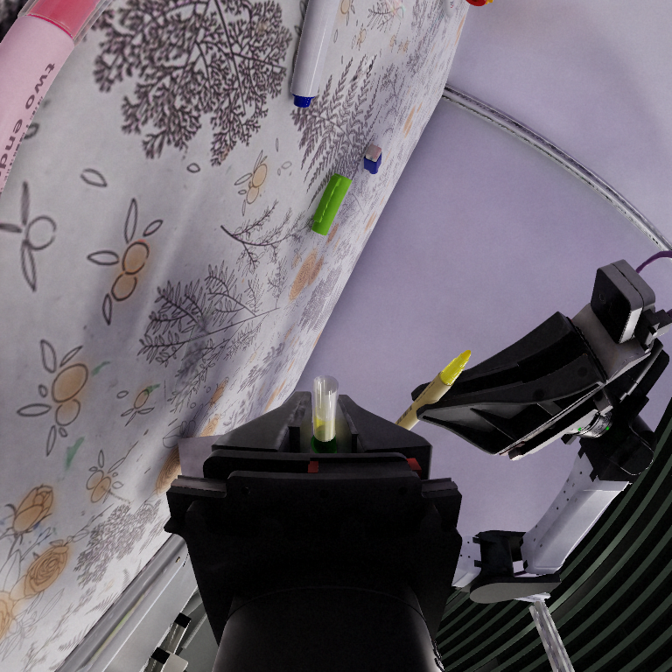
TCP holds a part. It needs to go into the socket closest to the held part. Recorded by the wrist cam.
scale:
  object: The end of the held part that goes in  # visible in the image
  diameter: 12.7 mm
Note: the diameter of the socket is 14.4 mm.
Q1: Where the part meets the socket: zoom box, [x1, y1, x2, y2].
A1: [290, 390, 390, 490]
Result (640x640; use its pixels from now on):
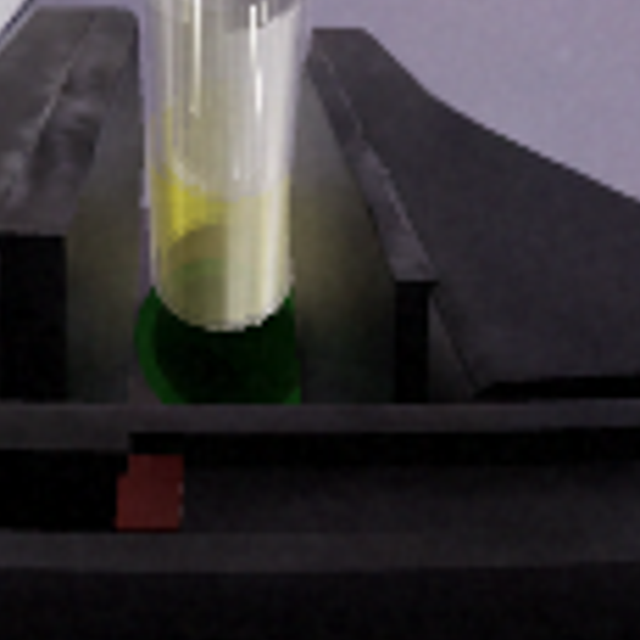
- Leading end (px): [222, 272]
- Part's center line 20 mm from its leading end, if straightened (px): [287, 170]
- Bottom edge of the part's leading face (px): [221, 330]
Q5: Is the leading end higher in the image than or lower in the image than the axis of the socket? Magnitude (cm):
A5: 0.3 cm higher
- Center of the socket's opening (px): [229, 345]
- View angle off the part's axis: 35°
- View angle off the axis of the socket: 27°
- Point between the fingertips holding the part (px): [217, 183]
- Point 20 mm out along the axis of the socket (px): [292, 255]
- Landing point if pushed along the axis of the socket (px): [195, 314]
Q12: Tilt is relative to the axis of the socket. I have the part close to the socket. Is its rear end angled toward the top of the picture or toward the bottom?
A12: Top
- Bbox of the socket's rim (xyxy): [152, 274, 305, 419]
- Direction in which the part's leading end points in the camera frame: [-0.03, 0.79, 0.62]
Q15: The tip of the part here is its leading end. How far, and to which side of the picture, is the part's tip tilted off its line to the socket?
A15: 15° to the right
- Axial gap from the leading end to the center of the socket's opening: 1.0 cm
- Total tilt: 18°
